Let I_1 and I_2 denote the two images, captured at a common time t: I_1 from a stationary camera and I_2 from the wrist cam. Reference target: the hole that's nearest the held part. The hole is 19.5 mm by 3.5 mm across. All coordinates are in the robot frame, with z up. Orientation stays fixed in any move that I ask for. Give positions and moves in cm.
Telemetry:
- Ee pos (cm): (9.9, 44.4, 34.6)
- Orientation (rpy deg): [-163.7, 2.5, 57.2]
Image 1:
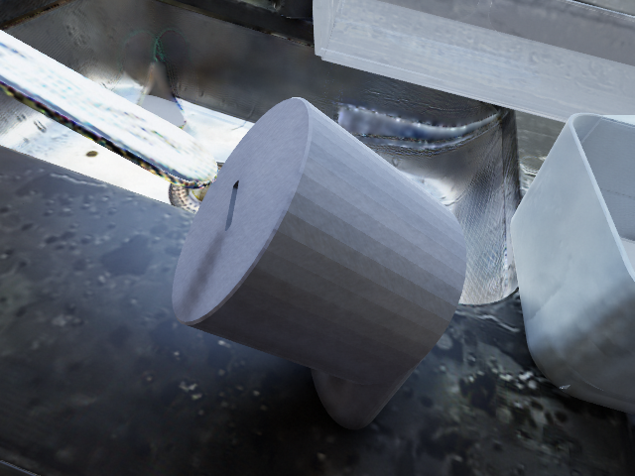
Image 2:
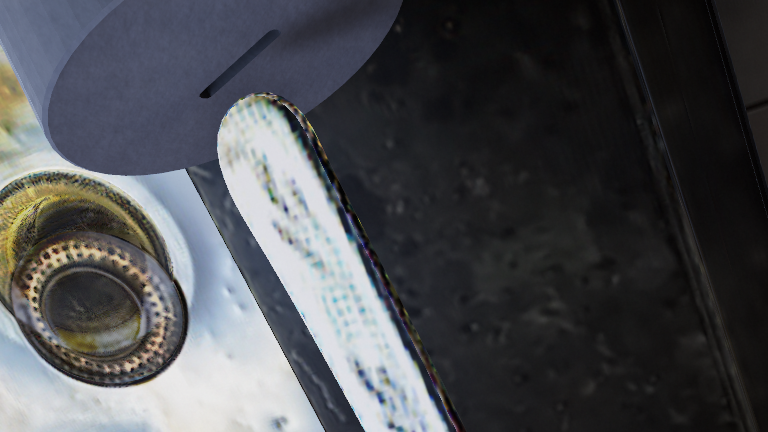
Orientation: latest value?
[-163.7, 2.5, 57.2]
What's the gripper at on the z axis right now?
34.6
